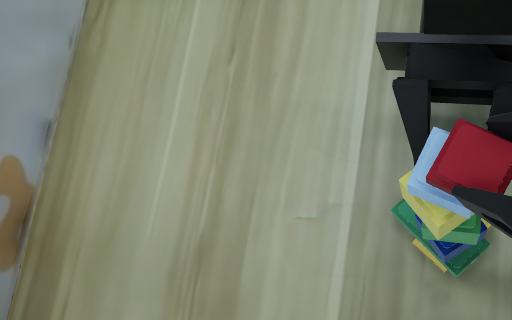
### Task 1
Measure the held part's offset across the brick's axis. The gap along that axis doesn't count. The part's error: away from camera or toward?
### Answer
Toward the camera.

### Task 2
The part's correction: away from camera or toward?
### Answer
Away from the camera.

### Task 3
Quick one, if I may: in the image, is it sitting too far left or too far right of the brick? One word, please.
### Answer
right

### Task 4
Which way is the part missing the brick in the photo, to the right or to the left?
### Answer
It's missing it to the right.

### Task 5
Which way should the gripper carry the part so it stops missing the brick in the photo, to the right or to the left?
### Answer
It should carry it to the left.

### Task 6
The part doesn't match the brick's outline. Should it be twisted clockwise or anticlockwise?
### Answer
anticlockwise
